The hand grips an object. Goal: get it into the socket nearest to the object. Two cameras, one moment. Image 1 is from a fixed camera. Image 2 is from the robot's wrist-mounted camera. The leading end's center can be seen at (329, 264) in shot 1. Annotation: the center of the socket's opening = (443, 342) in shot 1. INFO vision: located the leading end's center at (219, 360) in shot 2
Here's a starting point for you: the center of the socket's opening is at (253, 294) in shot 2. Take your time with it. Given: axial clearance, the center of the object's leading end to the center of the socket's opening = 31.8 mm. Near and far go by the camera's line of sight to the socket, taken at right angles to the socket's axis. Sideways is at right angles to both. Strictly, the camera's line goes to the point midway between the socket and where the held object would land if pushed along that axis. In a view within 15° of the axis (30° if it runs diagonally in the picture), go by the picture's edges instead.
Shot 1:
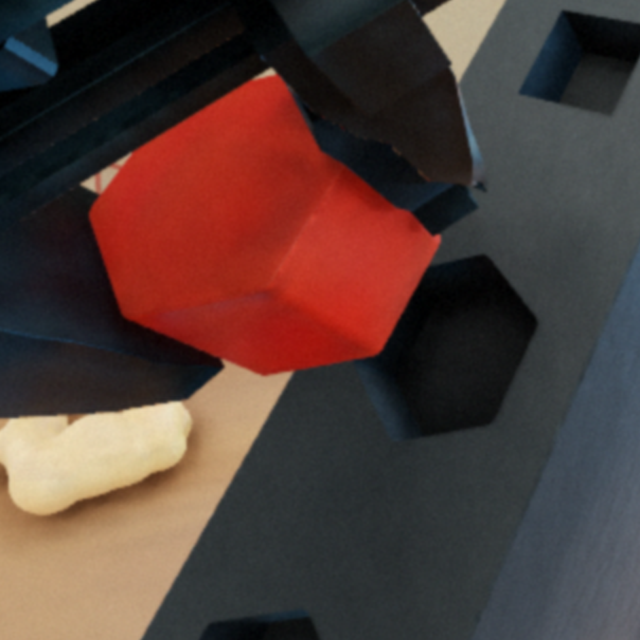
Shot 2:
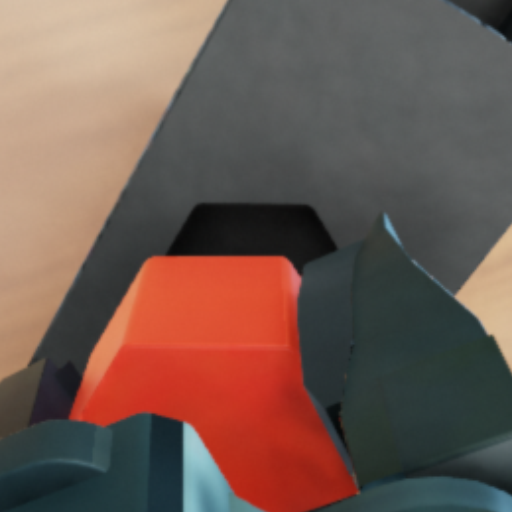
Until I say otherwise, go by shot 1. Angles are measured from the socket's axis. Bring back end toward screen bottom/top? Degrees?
Toward screen bottom, 2°
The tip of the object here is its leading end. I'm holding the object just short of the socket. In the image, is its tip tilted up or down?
Down
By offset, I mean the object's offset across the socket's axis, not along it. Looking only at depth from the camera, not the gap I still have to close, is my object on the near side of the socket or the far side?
It's on the far side.
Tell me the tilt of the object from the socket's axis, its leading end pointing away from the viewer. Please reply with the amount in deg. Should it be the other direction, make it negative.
3
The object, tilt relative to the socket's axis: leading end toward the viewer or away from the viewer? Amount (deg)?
away, 3 deg
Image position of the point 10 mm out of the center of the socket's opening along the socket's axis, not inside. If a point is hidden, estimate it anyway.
(415, 325)
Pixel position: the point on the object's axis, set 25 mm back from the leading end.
(223, 188)
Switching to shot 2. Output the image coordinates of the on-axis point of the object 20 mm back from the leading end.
(213, 437)
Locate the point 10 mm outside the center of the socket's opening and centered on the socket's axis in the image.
(249, 318)
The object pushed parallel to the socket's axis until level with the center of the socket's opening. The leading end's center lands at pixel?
(238, 276)
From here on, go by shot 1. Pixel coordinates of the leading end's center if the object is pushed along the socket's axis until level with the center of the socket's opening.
(430, 328)
